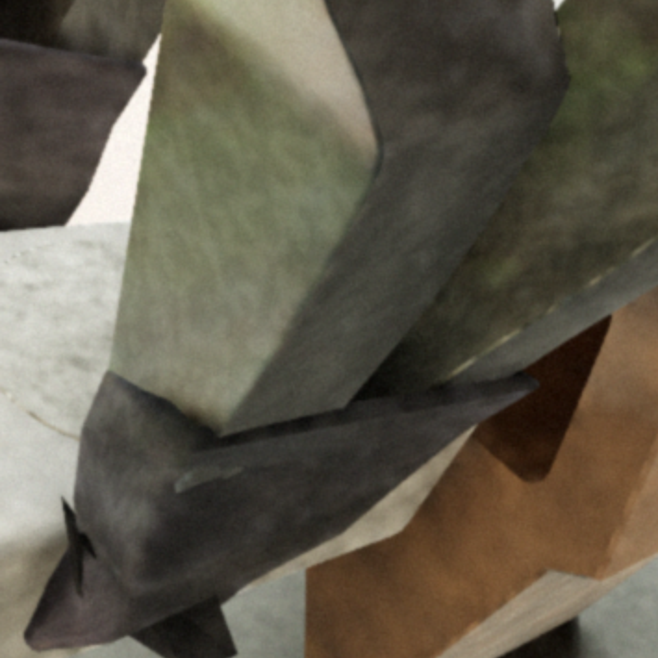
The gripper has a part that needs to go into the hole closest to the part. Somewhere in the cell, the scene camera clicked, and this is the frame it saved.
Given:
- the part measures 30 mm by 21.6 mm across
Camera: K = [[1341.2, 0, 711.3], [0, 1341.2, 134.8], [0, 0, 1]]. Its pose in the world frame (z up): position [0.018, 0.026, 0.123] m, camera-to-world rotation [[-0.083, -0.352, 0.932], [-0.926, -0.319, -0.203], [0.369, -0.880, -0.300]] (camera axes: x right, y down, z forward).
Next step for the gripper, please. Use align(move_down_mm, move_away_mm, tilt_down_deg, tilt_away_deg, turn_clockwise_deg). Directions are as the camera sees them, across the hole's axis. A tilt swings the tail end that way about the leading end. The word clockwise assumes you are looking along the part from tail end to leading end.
align(-2.8, -13.9, 0, 0, -13)

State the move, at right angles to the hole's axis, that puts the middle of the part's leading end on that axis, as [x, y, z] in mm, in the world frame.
[-5.7, -6.3, 11.4]

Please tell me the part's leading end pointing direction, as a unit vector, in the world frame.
[0.74, -0.67, -0.01]

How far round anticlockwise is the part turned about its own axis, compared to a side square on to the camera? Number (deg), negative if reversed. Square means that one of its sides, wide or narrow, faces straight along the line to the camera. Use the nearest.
34

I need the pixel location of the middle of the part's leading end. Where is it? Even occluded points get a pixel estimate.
[375, 361]

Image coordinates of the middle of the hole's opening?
[470, 310]

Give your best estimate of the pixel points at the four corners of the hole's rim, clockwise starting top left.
[406, 136], [621, 297], [539, 496], [342, 321]

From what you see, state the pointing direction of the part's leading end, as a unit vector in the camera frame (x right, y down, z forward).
[0.56, -0.04, 0.83]

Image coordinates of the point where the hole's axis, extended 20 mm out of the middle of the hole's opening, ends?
[305, 346]

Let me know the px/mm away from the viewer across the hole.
7.3

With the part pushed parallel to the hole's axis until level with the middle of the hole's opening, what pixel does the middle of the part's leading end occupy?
[383, 359]
